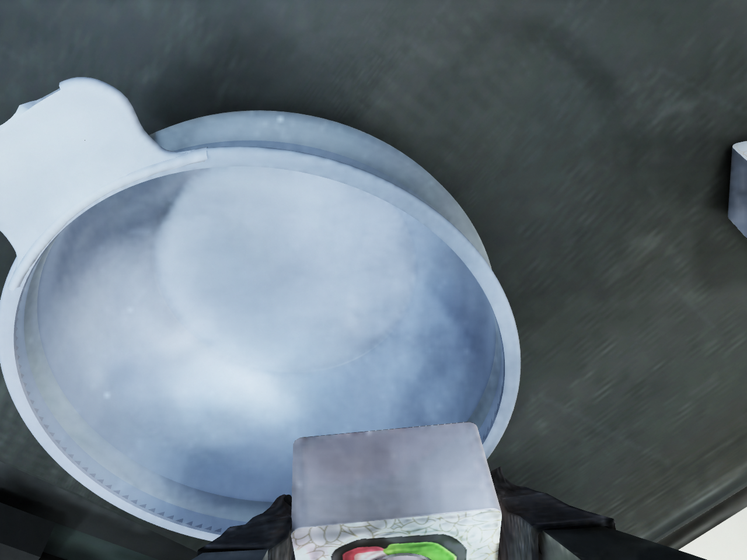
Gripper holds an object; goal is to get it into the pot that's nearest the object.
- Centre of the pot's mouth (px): (264, 390)
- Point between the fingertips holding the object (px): (390, 500)
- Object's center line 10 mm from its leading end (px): (392, 524)
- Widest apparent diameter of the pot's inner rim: 490 px
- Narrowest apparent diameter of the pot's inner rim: 367 px
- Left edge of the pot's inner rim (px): (15, 375)
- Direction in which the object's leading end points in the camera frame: [-0.08, -0.56, 0.83]
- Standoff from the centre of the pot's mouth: 17.5 mm
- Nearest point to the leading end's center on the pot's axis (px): (254, 447)
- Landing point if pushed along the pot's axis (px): (386, 427)
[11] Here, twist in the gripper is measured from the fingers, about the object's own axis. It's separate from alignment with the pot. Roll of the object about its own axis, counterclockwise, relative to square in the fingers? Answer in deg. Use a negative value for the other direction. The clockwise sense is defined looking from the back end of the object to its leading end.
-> 2
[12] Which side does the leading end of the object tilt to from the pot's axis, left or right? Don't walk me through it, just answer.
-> Left
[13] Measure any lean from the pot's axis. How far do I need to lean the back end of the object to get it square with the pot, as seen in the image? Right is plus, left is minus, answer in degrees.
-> -4°
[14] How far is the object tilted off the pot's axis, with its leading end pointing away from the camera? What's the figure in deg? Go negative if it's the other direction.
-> 1
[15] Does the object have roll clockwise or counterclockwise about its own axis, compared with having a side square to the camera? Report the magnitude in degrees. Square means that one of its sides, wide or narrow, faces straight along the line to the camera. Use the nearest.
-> 3° clockwise
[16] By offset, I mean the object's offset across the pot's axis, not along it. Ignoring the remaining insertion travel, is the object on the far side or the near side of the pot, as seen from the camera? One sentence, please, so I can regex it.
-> It is on the far side.
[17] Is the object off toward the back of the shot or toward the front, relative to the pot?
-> Toward the back
